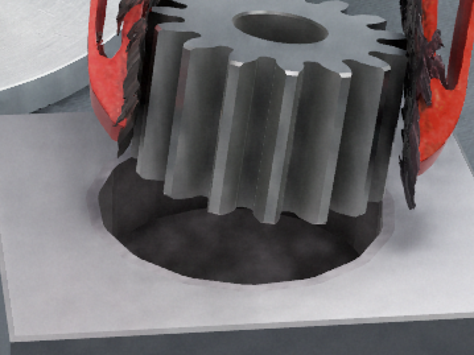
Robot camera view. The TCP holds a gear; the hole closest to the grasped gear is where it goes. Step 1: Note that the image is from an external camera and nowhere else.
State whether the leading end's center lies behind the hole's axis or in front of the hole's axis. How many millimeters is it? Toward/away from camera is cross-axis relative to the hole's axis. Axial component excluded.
3 mm behind
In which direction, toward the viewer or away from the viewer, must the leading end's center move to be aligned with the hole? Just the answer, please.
toward
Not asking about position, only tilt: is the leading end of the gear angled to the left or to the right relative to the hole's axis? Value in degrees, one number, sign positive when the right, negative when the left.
-4.8
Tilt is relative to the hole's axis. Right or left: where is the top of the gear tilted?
right
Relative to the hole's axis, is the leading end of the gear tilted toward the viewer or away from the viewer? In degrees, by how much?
9.1° toward
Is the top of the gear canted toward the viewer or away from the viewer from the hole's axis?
away
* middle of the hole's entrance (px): (241, 204)
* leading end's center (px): (257, 172)
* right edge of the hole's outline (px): (384, 213)
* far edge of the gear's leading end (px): (258, 126)
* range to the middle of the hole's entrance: 37.6 cm
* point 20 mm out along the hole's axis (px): (247, 98)
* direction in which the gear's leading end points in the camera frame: [-0.13, 0.90, 0.42]
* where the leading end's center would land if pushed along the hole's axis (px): (256, 195)
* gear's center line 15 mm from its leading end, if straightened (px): (262, 92)
